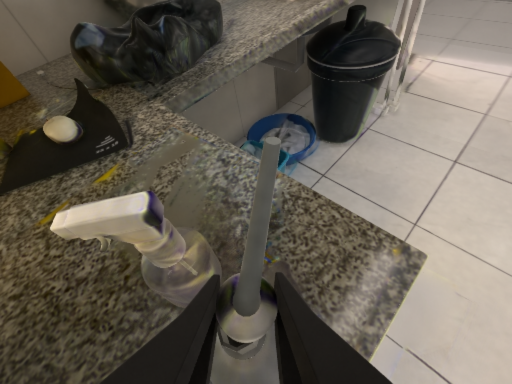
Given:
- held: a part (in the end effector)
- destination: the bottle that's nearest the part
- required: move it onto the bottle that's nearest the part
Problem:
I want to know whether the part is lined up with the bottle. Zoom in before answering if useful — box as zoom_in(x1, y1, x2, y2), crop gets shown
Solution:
zoom_in(150, 190, 330, 370)
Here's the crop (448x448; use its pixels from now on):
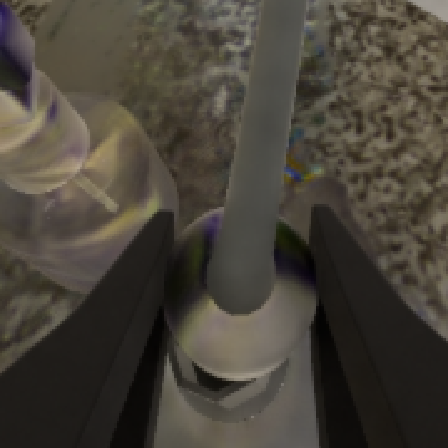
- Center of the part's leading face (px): [239, 301]
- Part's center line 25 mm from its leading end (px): [240, 275]
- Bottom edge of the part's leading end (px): [237, 380]
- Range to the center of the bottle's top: 13.0 cm
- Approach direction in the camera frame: [0.12, 0.61, 0.78]
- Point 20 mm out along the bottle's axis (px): [193, 314]
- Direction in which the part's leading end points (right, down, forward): [-0.04, 0.56, 0.83]
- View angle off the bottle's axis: 14.5°
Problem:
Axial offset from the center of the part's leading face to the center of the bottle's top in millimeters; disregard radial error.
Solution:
Hard to tell from nearly end-on: probably 0 to 13 mm. A side view would settle it.
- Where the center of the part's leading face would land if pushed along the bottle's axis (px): [243, 306]
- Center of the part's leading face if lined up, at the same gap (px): [211, 332]
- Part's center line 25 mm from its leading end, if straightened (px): [214, 262]
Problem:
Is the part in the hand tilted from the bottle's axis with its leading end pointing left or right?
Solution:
Left
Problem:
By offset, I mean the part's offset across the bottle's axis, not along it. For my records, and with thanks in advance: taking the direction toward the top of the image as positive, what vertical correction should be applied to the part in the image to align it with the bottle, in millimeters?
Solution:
-5.2 mm
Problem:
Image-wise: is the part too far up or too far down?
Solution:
Too far up
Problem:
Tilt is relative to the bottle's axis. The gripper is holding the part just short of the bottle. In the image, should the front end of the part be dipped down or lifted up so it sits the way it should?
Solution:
down
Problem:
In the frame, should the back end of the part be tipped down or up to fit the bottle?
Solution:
up
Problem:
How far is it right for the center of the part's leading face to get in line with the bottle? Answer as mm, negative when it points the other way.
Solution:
-5.0
